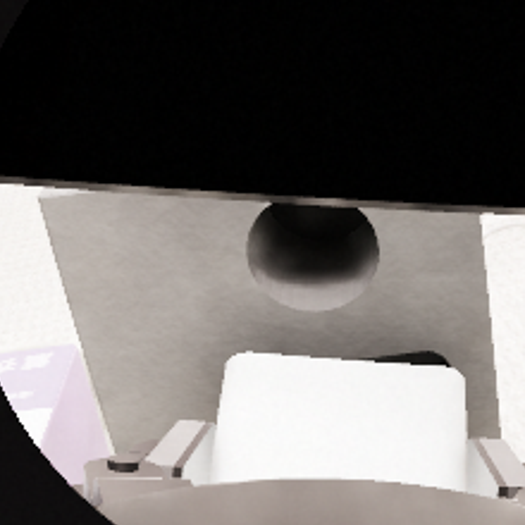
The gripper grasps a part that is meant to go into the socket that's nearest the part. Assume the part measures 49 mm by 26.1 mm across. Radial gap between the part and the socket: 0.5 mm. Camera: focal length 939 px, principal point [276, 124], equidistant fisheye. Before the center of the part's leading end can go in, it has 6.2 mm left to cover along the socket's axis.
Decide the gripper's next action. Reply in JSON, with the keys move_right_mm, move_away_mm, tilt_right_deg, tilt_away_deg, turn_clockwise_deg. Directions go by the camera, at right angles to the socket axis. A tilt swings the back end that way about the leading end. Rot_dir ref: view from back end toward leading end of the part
{"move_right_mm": 0.0, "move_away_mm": 9.6, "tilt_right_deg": 1, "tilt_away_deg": -24, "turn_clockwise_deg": -13}
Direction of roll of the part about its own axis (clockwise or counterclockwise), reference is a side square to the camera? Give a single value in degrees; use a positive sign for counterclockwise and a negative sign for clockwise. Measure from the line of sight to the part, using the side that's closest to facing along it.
-2
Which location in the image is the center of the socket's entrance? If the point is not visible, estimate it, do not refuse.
[342, 413]
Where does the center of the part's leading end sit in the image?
[343, 393]
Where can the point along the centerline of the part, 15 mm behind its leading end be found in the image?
[339, 455]
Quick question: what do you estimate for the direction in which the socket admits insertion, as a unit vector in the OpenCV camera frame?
[0.09, -0.30, 0.95]
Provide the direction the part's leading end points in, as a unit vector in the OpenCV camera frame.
[0.10, -0.66, 0.75]
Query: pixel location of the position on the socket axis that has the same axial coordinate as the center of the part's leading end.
[341, 429]
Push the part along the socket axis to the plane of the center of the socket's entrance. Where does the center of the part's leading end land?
[344, 377]
